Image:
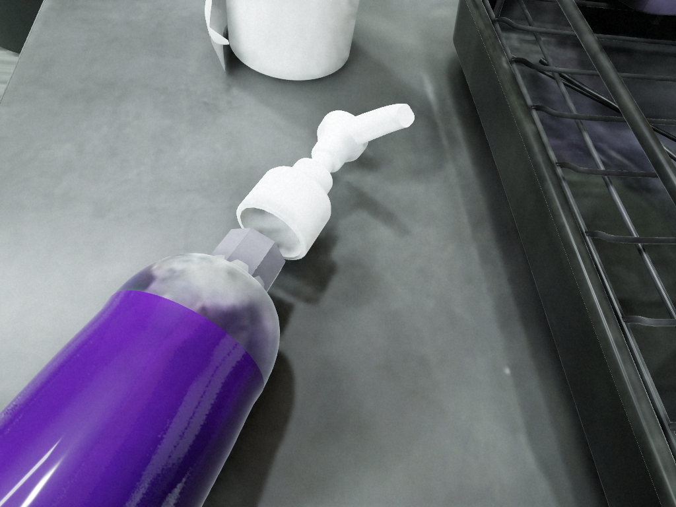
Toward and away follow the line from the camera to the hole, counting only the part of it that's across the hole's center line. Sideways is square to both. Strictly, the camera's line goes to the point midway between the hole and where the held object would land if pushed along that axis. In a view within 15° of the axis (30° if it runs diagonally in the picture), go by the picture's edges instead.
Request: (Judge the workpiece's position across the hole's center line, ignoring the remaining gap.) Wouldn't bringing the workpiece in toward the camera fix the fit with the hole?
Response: Yes
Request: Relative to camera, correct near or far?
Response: Near
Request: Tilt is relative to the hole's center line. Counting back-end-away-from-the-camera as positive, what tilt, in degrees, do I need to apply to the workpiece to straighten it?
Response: 11 degrees
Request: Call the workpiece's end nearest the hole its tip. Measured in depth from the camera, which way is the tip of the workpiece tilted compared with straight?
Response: Away from the camera
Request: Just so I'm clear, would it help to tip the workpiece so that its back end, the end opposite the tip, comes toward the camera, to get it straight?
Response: No
